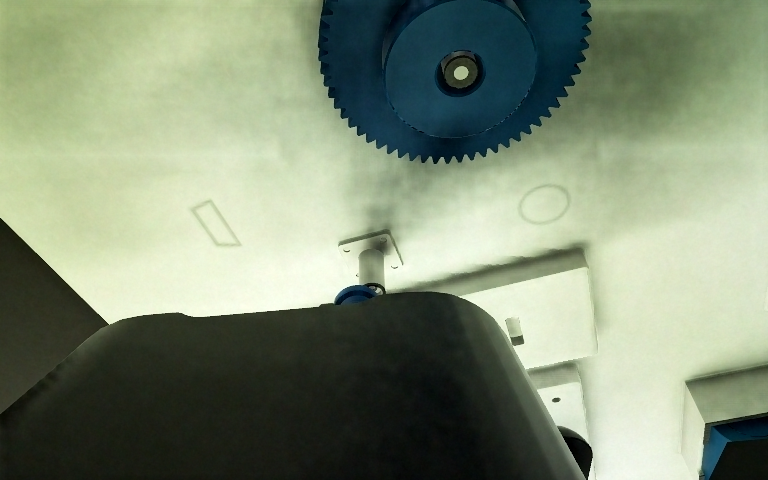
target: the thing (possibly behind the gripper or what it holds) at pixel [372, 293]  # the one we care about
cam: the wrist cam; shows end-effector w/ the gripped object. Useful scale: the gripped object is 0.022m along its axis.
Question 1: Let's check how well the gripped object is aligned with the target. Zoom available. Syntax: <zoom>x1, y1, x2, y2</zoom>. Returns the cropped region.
<zoom>320, 250, 420, 350</zoom>
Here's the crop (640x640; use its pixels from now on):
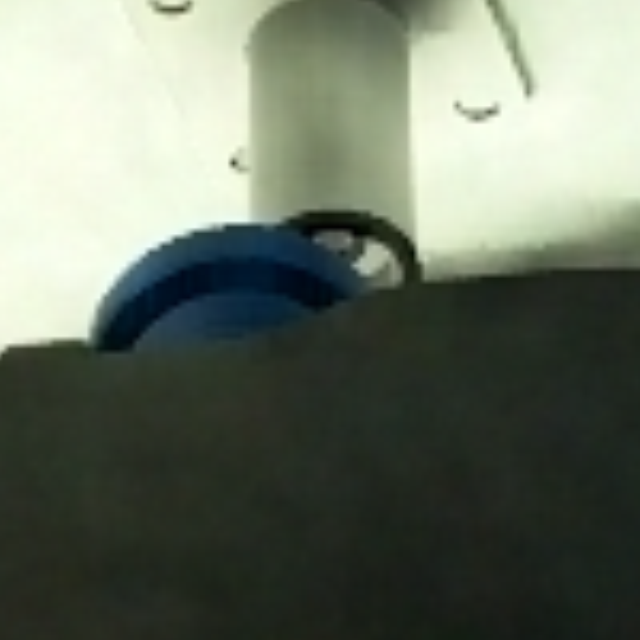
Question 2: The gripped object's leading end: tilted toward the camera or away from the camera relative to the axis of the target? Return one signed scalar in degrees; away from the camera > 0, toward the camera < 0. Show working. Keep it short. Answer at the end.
Leading end at (241, 358)
10 mm back along its center line: (238, 466)
If it were straight, that would be at (241, 526)
The difference has a component of 48.8 px toward the camera
At about 14.22 px/mm, that's 48.8 / 14.22 = 3.4 mm
Its back end leans asin(3.4 / 10) = 20° that way, so its leading end points away from the camera
Answer: +20
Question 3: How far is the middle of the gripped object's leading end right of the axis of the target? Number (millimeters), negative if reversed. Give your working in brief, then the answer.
Leading end at (241, 358), target at (333, 277)
Gap along the axis ≈ 4.9 mm
Pushed straight on, it lands at (241, 281)
Its miss has a component of 91.6 px left
Scale that way ≈ 20.85 px/mm
Offset = 91.6 / 20.85 = 4.4 mm
Answer: -4.4
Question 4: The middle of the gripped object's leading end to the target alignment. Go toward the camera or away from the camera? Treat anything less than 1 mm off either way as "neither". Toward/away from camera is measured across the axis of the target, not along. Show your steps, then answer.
Leading end at (241, 358), target at (333, 277)
Gap along the axis ≈ 4.9 mm
Pushed straight on, it lands at (241, 281)
Its miss has a component of 1.9 px away from the camera
Scale that way ≈ 14.08 px/mm
Offset = 1.9 / 14.08 = 0.1 mm
Answer: neither
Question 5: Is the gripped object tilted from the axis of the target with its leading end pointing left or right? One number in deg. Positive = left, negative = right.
-1
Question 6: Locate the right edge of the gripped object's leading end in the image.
(398, 356)
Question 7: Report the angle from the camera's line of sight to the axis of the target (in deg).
48°
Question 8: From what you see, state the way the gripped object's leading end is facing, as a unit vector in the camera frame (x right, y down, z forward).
[-0.03, -0.38, 0.92]
